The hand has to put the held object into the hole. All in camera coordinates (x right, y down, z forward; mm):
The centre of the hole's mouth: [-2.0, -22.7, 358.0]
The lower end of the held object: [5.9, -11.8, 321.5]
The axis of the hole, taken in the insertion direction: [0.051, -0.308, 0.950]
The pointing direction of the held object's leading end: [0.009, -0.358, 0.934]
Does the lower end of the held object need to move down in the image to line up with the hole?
yes

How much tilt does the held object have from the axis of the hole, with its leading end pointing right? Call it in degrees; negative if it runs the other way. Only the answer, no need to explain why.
-2

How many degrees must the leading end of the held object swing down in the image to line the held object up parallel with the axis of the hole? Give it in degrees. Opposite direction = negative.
3

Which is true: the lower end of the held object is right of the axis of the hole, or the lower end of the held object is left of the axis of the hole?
right
